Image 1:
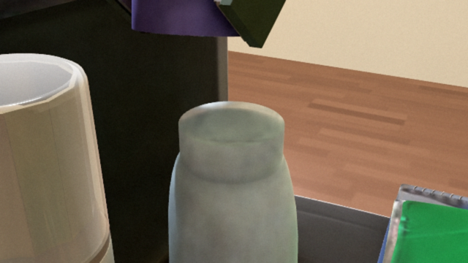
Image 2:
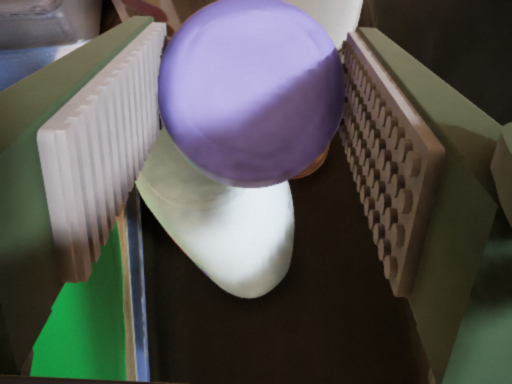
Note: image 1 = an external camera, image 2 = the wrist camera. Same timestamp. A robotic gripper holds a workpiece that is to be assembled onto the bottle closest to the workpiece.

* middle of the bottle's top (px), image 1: (231,121)
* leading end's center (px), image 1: (192,31)
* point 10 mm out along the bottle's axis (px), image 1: (231,95)
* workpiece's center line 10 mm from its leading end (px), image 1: (193,2)
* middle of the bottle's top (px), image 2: (192,137)
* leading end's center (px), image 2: (250,103)
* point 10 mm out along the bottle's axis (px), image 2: (186,123)
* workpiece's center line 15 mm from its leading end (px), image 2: (251,84)
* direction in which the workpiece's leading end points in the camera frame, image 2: [-0.03, 0.10, 0.99]
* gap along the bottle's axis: 0.029 m
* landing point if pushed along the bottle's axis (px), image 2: (255,147)
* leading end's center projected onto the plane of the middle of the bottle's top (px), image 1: (194,106)
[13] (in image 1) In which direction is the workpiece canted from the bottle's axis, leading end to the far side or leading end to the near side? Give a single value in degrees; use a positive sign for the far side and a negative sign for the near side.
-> -12
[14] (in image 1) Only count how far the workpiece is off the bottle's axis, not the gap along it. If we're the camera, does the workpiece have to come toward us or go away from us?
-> toward us
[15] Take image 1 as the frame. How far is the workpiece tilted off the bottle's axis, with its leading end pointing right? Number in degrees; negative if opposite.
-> -3
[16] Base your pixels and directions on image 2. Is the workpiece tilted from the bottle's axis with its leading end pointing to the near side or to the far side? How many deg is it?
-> far side, 12°
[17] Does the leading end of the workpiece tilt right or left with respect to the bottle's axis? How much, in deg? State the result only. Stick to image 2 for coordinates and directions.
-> left, 1°
